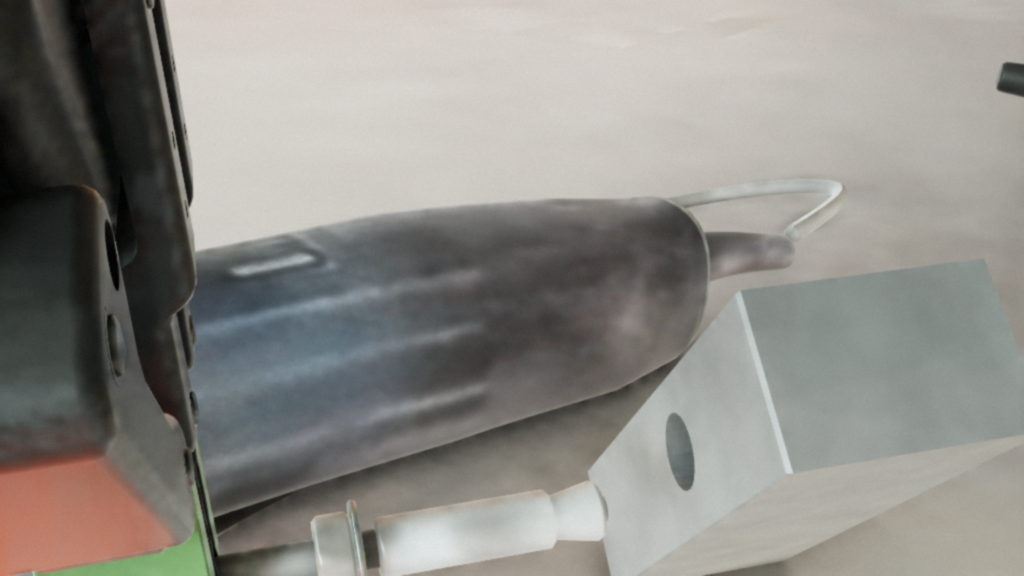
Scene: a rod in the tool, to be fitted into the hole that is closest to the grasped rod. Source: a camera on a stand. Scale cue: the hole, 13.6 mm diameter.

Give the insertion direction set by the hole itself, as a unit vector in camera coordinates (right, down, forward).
[0.97, -0.12, 0.21]
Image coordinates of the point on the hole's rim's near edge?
(692, 448)
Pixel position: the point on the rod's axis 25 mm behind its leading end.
(456, 534)
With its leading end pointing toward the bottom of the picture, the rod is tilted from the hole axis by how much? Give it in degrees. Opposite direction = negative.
0
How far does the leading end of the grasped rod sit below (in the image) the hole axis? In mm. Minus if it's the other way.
7
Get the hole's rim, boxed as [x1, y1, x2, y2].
[665, 412, 694, 491]
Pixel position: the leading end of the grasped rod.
(604, 508)
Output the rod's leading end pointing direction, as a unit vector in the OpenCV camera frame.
[0.97, -0.13, 0.21]
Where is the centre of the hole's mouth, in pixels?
(679, 451)
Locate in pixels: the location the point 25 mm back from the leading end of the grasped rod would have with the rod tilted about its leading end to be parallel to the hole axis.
(456, 533)
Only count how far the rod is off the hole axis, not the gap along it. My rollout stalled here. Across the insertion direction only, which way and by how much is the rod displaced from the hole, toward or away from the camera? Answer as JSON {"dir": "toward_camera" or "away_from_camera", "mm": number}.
{"dir": "toward_camera", "mm": 5}
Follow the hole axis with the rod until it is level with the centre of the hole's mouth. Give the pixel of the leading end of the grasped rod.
(696, 493)
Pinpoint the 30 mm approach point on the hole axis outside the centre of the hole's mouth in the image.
(511, 478)
